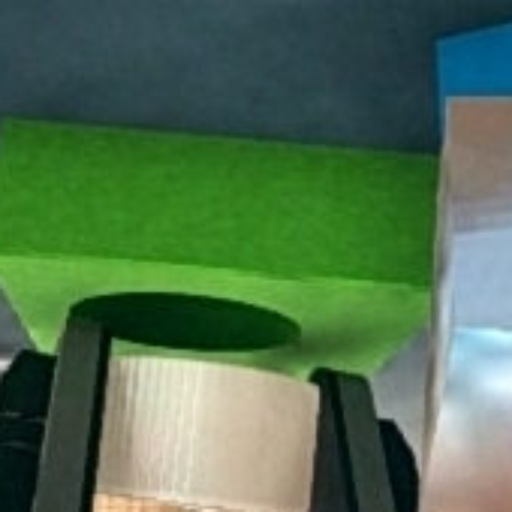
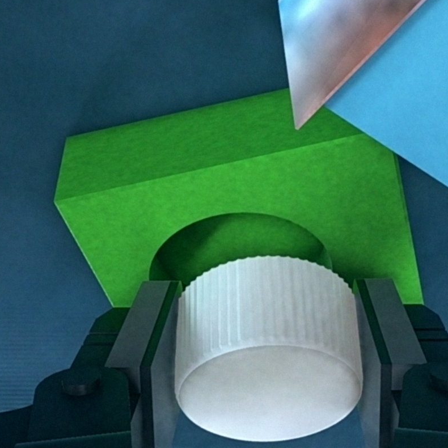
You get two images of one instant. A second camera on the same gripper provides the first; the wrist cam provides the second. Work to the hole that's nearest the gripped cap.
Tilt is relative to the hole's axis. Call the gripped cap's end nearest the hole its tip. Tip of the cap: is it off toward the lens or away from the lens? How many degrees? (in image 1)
Toward the lens, 4°
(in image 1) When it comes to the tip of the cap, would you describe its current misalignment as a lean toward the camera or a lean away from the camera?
Toward
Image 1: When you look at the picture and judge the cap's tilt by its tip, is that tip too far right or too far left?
The tip is too far right.
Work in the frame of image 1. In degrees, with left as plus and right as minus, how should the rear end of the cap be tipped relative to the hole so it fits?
-2°
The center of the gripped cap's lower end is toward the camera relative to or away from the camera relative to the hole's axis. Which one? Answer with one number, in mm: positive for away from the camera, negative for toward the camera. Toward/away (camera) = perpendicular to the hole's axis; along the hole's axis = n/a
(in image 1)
3.1
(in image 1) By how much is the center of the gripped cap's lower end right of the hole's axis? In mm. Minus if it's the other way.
3.6
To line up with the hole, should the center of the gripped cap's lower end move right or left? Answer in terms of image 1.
Left
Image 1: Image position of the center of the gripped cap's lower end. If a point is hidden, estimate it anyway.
[205, 376]
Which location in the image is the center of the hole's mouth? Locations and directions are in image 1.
[184, 325]
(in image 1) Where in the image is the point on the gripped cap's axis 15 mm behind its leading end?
[194, 485]
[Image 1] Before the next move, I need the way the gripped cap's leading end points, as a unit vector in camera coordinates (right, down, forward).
[0.12, -0.93, 0.36]
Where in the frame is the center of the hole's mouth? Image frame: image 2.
[241, 278]
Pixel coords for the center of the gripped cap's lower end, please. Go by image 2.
[266, 312]
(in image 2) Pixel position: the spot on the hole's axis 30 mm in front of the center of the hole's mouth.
[247, 419]
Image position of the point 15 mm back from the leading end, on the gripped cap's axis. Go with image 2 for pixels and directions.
[269, 384]
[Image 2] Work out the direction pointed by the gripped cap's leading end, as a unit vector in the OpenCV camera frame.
[-0.05, -0.71, 0.71]
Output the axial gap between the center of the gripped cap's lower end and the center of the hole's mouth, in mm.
6.5 mm
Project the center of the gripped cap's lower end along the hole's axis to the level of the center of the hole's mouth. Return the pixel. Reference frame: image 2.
[264, 285]
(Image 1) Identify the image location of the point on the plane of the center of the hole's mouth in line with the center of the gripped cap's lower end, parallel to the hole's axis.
[208, 332]
